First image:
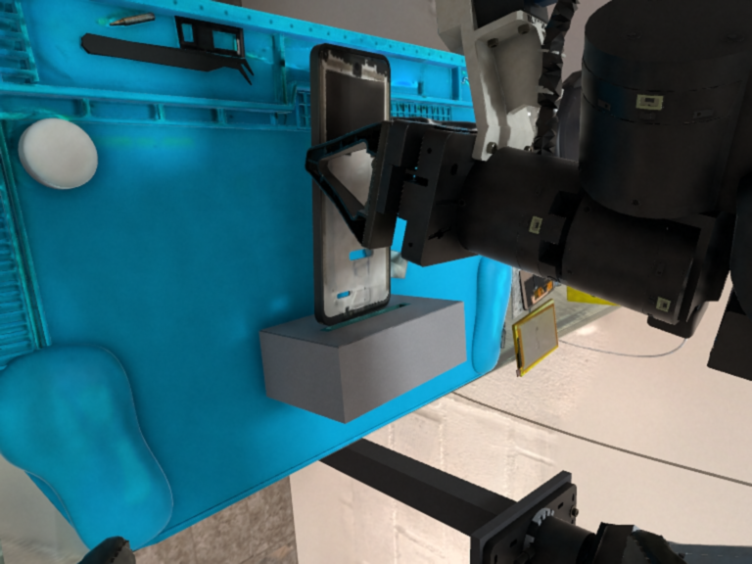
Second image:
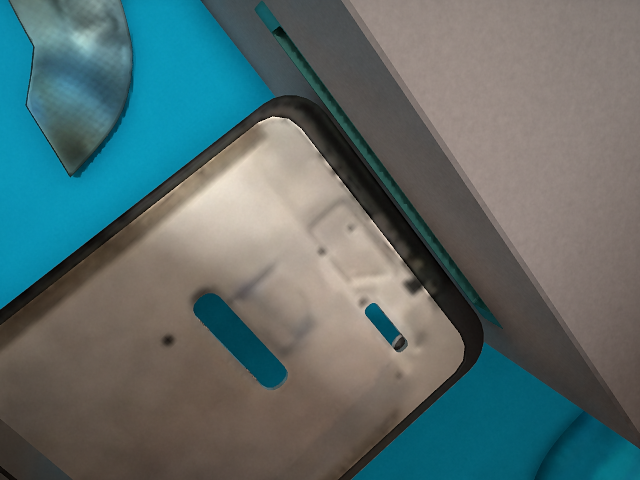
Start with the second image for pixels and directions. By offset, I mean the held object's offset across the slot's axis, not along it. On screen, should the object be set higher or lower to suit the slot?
higher

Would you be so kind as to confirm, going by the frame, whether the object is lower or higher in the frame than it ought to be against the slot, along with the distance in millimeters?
Lower, 6.6 mm

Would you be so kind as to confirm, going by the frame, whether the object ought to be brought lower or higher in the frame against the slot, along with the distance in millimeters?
Higher, 6.6 mm

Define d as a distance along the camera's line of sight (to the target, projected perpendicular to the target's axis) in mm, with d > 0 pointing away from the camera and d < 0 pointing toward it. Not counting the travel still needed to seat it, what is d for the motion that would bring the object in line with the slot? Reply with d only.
-6.9

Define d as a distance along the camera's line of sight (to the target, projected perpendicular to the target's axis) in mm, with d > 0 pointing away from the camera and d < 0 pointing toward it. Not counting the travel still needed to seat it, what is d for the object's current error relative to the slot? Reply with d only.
6.9

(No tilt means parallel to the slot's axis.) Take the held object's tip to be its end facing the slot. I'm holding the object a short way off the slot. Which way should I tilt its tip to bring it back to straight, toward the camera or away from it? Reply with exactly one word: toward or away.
toward

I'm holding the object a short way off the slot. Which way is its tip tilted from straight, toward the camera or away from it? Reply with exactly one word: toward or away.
away

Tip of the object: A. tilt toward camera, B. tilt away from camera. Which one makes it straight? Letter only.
A
